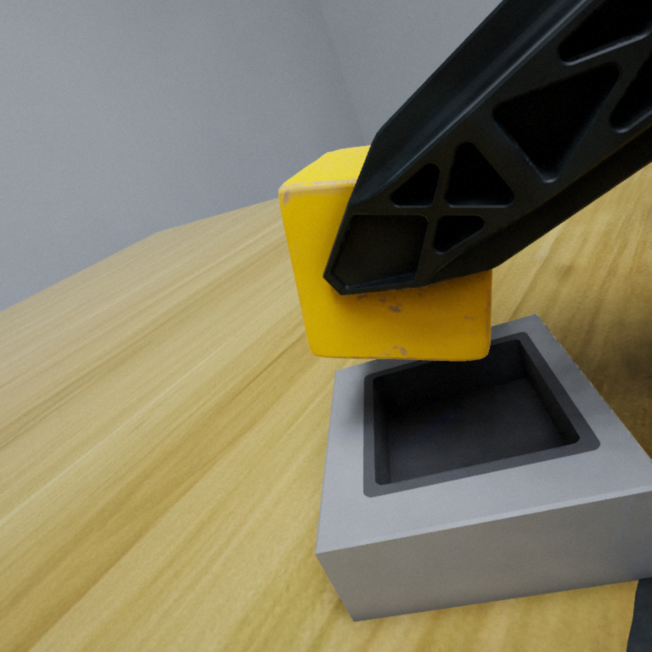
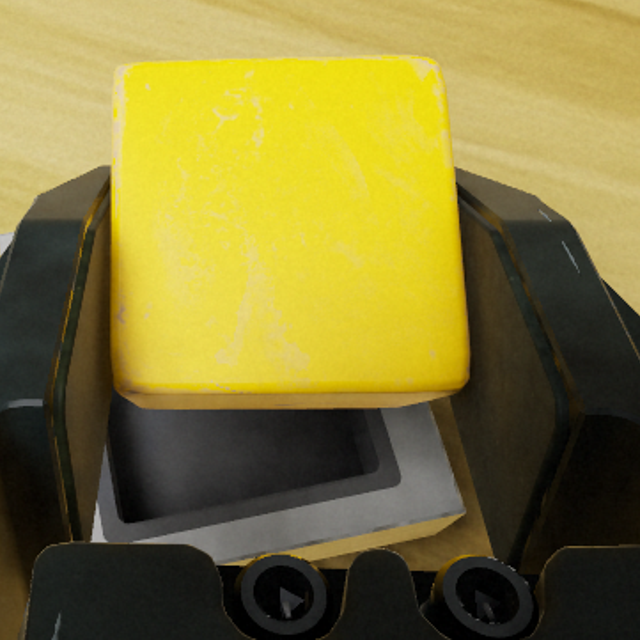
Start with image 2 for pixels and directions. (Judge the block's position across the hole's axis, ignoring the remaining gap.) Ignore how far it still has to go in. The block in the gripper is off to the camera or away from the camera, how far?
Away from the camera, 8 mm.

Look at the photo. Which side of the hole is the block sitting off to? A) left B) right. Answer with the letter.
B

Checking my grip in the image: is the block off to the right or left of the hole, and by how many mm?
Right, 6 mm

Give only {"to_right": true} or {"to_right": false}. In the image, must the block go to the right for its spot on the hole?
{"to_right": false}

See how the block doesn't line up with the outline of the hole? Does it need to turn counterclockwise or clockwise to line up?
counterclockwise

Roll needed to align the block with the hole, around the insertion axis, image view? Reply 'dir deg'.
ccw 11

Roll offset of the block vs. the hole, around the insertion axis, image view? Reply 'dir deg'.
cw 11

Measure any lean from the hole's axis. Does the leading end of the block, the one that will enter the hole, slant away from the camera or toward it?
away
